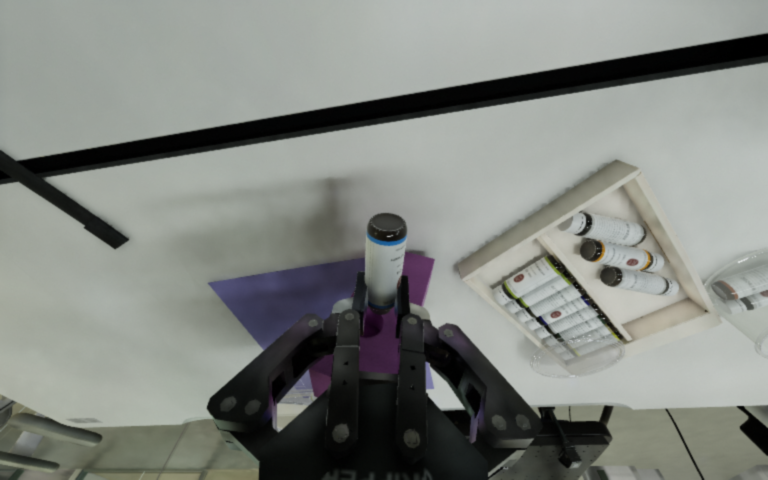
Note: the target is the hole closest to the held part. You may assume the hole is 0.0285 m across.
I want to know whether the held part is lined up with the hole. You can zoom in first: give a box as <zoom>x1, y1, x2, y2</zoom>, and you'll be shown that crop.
<zoom>320, 170, 540, 390</zoom>
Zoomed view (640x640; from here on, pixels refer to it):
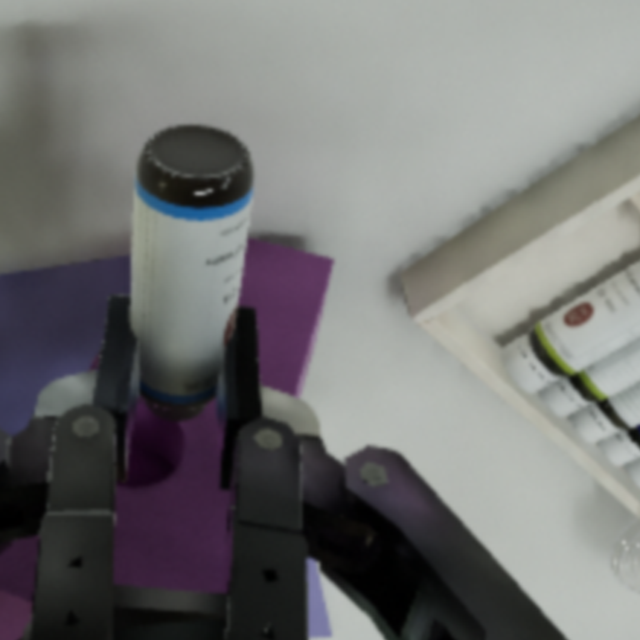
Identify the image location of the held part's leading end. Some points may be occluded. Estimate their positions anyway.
(175, 395)
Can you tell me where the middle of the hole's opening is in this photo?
(135, 443)
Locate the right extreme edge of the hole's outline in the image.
(185, 445)
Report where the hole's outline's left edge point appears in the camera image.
(84, 441)
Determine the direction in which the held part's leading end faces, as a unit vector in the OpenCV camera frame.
[-0.07, 0.81, 0.58]
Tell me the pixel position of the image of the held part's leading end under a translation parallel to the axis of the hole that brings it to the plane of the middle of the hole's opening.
(170, 475)
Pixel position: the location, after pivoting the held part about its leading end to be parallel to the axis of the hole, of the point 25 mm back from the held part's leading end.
(181, 322)
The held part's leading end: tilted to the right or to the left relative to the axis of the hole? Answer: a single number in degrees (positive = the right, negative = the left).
-1
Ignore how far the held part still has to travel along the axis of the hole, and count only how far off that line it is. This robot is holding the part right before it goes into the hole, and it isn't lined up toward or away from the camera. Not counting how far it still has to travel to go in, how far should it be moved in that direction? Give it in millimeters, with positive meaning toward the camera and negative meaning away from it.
-10.0 mm
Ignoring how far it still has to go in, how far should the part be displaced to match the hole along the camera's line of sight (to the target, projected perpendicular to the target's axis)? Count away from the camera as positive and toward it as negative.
+10.0 mm
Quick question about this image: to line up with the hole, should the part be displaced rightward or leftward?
It should be displaced leftward.
